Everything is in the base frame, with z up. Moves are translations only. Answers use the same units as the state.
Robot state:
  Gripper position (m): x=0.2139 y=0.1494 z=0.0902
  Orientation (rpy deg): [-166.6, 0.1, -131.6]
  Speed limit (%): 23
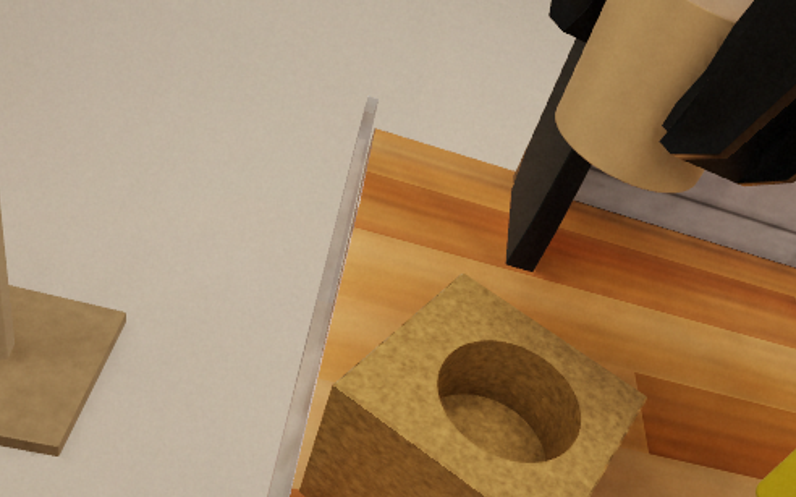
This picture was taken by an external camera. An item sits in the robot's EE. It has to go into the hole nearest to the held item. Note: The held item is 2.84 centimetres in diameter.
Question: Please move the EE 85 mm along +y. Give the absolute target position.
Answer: x=0.2139 y=0.2344 z=0.0902
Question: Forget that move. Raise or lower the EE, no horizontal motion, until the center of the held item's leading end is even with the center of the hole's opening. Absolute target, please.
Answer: x=0.2139 y=0.1494 z=0.0457
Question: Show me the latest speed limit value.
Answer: 23%
